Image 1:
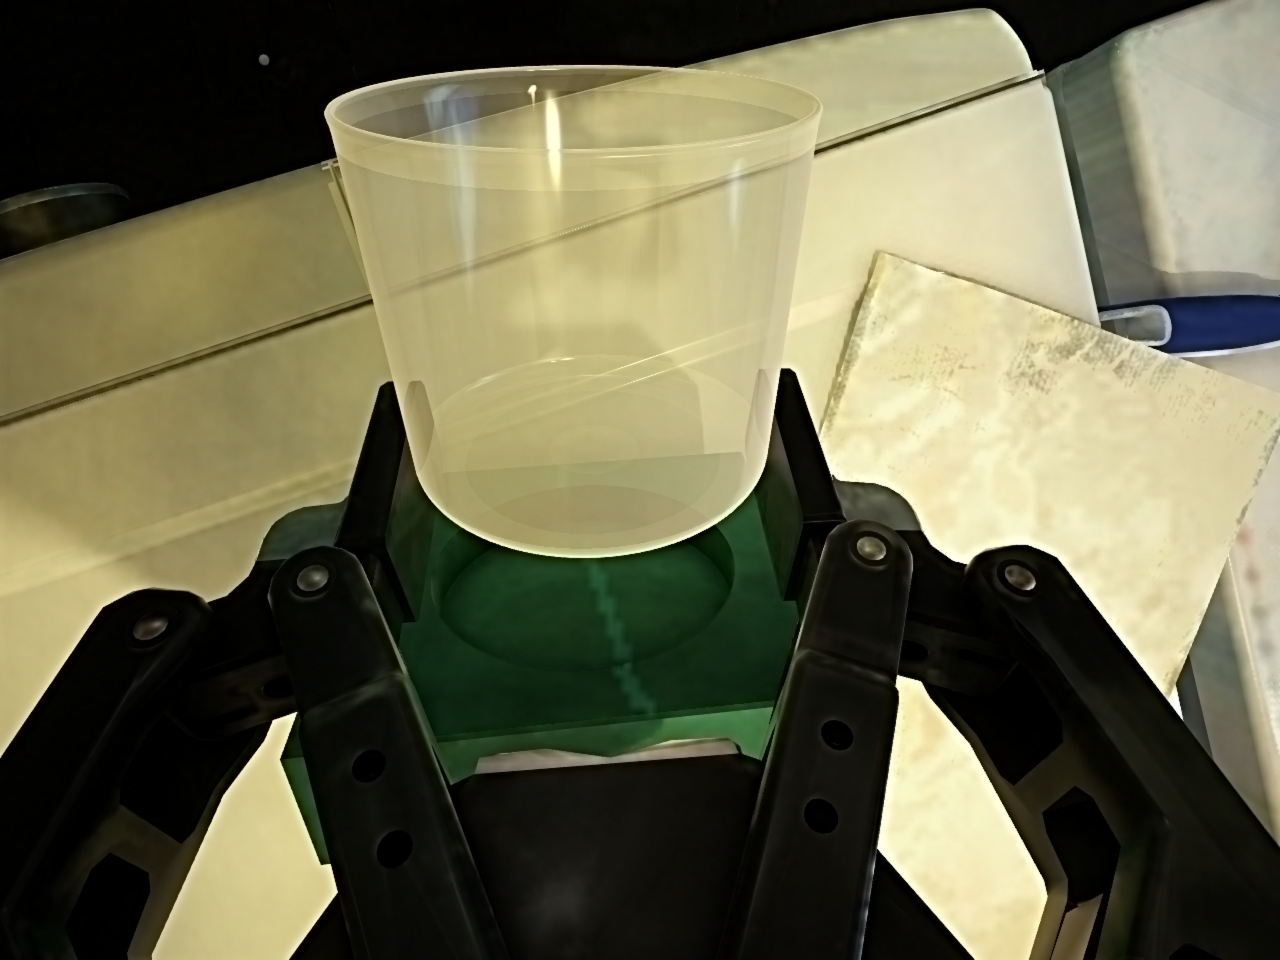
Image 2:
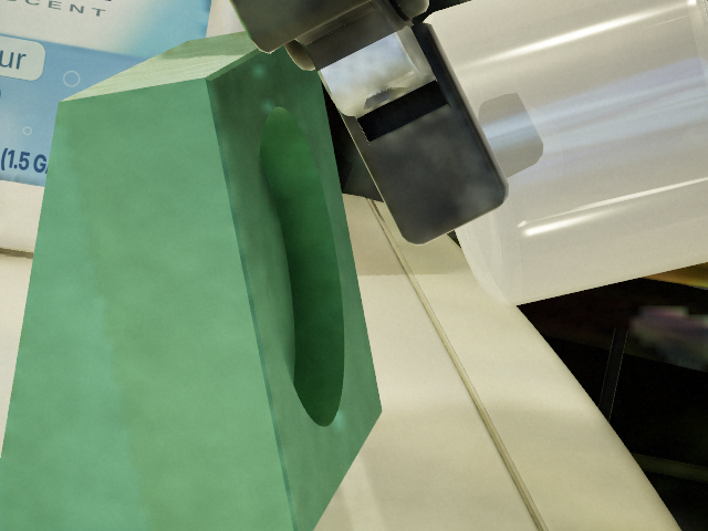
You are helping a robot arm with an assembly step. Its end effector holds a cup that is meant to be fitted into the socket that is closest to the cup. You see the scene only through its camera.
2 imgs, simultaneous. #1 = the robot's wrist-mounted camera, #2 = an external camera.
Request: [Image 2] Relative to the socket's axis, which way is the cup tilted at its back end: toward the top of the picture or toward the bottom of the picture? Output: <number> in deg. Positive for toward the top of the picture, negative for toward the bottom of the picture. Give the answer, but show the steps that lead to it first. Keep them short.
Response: Leading end at (458, 163)
50 mm back along its center line: (698, 99)
If it were straight, that would be at (704, 125)
The difference has a component of 26.8 px toward the top of the picture
At about 5.03 px/mm, that's 26.8 / 5.03 = 5.3 mm
Its back end leans asin(5.3 / 50) = 6° that way, so its leading end points toward the bottom of the picture
Answer: +6
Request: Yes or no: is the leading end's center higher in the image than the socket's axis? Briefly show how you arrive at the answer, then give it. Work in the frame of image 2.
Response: Leading end at (458, 163), socket at (304, 266)
Gap along the axis ≈ 36.4 mm
Pushed straight in, it lands at (286, 190)
Its miss has a component of 77.8 px toward the top of the picture
Scale that way ≈ 4.81 px/mm
Offset = 77.8 / 4.81 = 16.2 mm
Answer: yes
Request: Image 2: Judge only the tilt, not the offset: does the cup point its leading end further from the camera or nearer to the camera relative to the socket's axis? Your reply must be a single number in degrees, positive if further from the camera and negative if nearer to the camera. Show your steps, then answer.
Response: If it were straight, the cup would be seen about 81° from end-on
It's seen about 80° from end-on
Its back end leans 81 - 80 = 1° nearer to the camera, so its leading end points further from the camera
Answer: +1
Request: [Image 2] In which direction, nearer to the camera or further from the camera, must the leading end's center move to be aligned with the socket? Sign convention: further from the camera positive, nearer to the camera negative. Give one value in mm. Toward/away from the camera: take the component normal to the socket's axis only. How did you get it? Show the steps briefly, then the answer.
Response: Image 2: leading end at (458, 163), socket at (304, 266)
Image 1: leading end at (593, 452), socket at (584, 561)
Let g be the gap along the axis, d the offset away from image 2's camera, and s the offset downward in image 2
s ≈ -16.2 mm
In image 2 it looks 34.2 mm out along the axis: 0.97 g + 0.22 d = 34.2
In image 1 it looks 2.9 mm across the axis (right is positive): -0.99 d + 0.15 s = 2.9
Solving: g = 36.5 mm, d = -5.4 mm
Answer: +5.4
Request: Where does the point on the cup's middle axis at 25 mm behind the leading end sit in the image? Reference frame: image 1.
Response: (587, 323)
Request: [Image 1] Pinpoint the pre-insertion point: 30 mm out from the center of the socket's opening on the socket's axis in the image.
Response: (576, 442)
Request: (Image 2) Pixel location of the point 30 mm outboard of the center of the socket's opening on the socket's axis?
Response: (444, 245)
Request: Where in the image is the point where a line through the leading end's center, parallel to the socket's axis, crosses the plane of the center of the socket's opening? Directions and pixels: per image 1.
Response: (601, 608)
